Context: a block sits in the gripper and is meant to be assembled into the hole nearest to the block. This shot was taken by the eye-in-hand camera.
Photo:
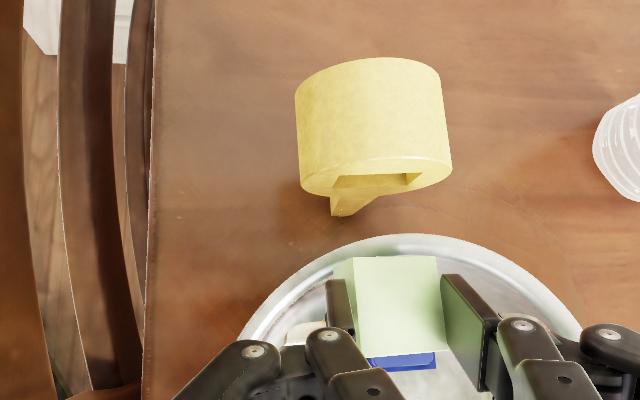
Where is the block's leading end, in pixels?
(383, 261)

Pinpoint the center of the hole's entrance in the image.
(375, 180)

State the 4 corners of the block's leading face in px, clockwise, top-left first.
(332, 266), (352, 256), (435, 255), (409, 265)

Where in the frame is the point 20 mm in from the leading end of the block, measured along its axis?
(389, 319)

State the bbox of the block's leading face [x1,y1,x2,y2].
[332, 255, 435, 266]

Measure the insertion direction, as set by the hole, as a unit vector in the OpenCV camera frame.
[-0.07, -0.97, 0.21]

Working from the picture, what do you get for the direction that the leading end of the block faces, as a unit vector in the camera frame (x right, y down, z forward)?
[-0.07, -0.96, 0.29]

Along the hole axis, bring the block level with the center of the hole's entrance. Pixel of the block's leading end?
(374, 172)

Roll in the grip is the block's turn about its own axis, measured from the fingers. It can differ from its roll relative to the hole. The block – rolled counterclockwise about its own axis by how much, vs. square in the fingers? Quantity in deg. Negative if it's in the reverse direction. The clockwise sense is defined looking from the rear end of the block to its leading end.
-16

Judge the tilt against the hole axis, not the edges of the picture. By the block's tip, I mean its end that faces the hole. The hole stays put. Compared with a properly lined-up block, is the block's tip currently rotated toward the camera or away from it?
The tip is rotated 4° away from the camera.

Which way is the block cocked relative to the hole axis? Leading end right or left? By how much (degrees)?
0 degrees

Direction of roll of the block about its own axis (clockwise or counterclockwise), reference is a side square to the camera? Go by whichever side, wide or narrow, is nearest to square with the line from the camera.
clockwise

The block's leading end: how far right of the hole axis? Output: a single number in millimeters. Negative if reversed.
0

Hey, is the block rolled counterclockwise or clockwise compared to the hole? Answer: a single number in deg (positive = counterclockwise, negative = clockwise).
-11

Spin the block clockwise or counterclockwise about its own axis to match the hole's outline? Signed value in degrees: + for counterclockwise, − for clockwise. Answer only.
11

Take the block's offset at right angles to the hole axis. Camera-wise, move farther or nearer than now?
Farther

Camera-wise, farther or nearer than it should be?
Nearer
